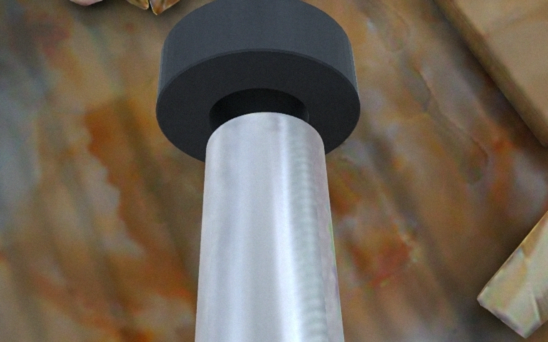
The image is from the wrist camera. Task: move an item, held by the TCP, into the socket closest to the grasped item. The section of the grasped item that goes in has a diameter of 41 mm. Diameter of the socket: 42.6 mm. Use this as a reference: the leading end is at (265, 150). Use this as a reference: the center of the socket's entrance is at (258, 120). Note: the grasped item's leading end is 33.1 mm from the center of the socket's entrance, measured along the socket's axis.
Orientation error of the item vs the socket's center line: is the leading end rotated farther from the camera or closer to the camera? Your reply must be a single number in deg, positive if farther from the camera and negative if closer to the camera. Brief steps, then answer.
If it were straight, the item would be seen about 57° from end-on
It's seen about 52° from end-on
Its tail end leans 57 - 52 = 5° closer to the camera, so its leading end points farther from the camera
=> 5

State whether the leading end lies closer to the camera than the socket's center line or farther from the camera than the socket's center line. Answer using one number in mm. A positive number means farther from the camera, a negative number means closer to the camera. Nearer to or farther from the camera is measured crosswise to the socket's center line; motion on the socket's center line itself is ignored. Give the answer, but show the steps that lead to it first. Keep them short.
Leading end at (265, 150), socket at (258, 120)
Gap along the axis ≈ 33.1 mm
Pushed straight in, it lands at (263, 77)
Its miss has a component of 42.8 px closer to the camera
Scale that way ≈ 1.54 px/mm
Offset = 42.8 / 1.54 = 27.8 mm
=> -27.8

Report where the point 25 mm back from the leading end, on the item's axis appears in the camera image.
(266, 210)

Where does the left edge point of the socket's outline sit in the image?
(208, 121)

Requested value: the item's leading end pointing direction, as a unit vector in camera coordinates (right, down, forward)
[-0.03, -0.81, 0.59]

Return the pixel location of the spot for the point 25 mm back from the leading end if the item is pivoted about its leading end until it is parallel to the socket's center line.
(267, 213)
